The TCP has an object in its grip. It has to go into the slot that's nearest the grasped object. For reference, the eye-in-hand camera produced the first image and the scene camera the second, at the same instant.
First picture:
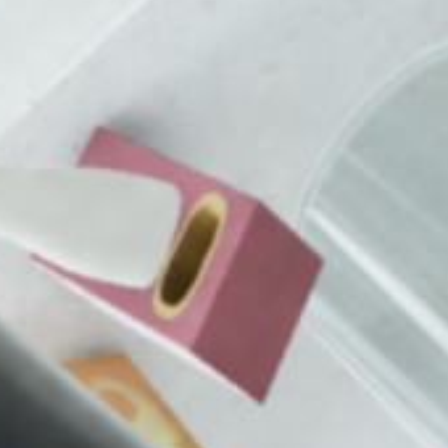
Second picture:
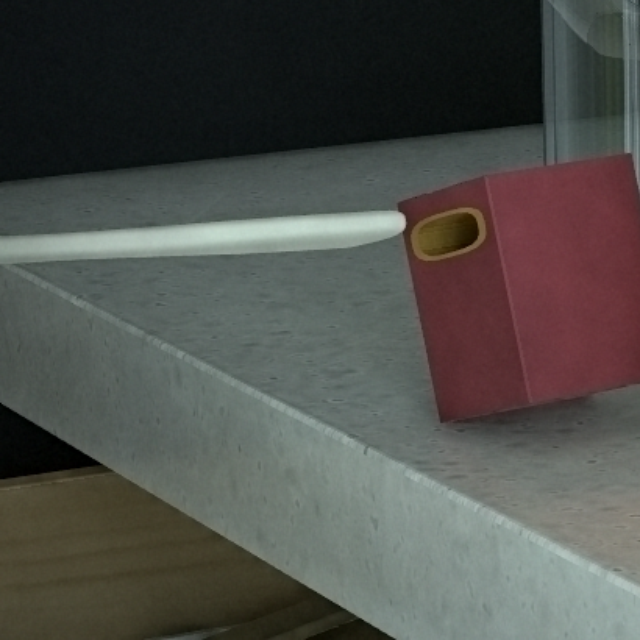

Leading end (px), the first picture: [163, 236]
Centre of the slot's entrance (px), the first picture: [190, 254]
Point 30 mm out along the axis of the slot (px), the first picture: [128, 203]
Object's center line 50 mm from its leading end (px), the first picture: [31, 208]
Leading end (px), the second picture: [376, 228]
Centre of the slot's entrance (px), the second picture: [448, 234]
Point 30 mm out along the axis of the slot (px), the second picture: [327, 253]
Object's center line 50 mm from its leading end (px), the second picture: [201, 239]
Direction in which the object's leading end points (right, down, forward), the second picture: [0.66, -0.04, 0.75]
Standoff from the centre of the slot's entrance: 18 mm
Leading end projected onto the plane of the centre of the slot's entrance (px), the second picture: [448, 217]
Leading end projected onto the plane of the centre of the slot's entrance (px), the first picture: [200, 266]

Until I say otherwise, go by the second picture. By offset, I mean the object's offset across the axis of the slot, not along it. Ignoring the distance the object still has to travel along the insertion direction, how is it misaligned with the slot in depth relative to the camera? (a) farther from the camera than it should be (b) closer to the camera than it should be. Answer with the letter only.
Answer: b

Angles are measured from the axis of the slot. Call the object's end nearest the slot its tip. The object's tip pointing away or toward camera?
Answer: away

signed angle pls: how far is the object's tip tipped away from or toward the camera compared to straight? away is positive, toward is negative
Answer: +14°

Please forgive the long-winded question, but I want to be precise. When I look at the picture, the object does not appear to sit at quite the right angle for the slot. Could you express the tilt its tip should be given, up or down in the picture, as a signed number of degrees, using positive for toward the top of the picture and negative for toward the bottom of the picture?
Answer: +4°

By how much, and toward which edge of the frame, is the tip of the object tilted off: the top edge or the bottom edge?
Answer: 4° toward the bottom edge

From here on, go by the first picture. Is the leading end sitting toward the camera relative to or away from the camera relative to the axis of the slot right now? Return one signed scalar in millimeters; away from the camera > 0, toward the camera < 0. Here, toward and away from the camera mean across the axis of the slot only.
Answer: -4

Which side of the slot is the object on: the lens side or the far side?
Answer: the lens side
